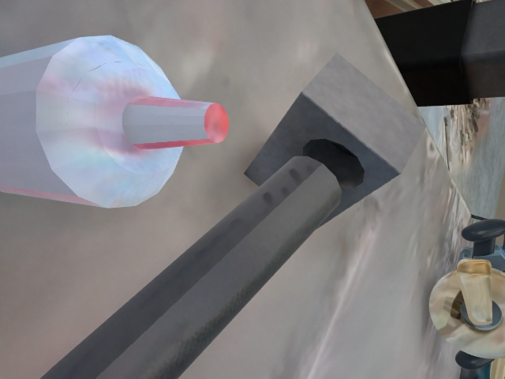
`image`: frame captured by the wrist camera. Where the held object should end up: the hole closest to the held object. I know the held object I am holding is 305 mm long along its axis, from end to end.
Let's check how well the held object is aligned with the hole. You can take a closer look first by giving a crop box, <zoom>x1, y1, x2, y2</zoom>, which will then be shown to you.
<zoom>160, 89, 450, 379</zoom>
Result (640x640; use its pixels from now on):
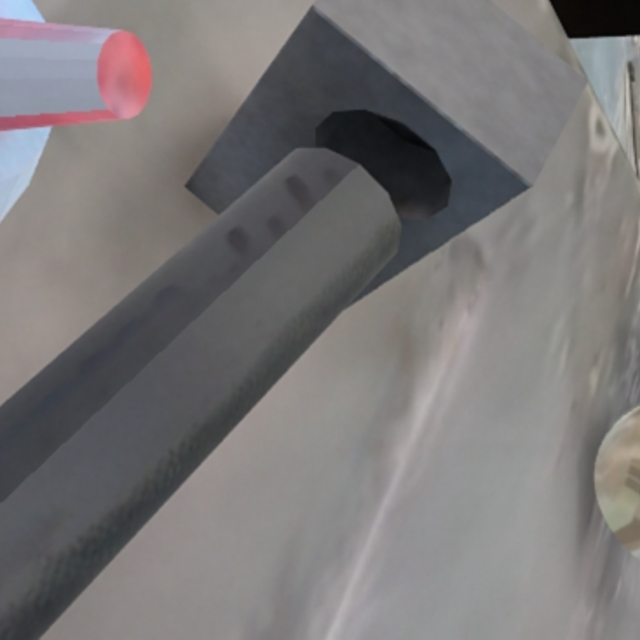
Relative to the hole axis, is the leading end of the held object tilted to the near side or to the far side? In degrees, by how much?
3° to the far side
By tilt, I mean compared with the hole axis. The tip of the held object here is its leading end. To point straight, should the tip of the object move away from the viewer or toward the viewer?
toward
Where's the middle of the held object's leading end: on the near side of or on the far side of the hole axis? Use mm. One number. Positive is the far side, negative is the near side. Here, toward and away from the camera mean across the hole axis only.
2.9
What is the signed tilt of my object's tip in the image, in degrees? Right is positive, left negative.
7°
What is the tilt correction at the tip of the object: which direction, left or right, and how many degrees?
Left, 7°
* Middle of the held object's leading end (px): [338, 205]
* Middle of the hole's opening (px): [380, 166]
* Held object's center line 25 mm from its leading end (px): [283, 260]
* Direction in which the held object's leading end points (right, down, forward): [0.63, -0.55, 0.55]
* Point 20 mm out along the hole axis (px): [347, 214]
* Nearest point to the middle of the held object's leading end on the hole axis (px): [352, 207]
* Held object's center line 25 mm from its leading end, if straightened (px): [292, 271]
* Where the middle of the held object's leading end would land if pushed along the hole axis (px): [366, 165]
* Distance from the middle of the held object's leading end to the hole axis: 4.3 mm
